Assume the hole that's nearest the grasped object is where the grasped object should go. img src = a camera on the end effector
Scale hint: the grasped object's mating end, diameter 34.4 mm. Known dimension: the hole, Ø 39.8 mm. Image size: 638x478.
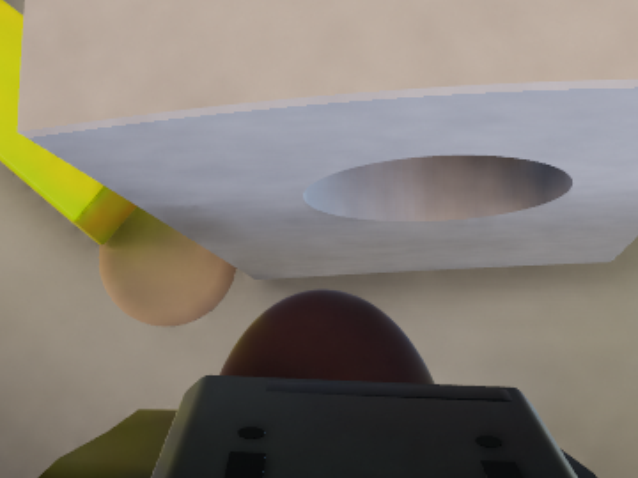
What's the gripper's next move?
Swing the grasped object's rear end 14.9 degrees further from the camera, pivoting on its leading end. Shift the grasped object 0.0188 m to the right and 0.0106 m nearer to the camera. Then guide it straight in.
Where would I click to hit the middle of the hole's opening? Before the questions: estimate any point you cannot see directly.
[438, 192]
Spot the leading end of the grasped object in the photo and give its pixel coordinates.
[320, 295]
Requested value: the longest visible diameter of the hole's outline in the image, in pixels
269 px
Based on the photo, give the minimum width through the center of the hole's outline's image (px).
65 px
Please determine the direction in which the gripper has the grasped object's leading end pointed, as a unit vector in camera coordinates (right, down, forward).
[-0.02, -0.95, 0.32]
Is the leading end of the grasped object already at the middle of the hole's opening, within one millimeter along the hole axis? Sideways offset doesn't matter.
no
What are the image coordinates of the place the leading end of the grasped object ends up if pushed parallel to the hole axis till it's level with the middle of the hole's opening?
[317, 214]
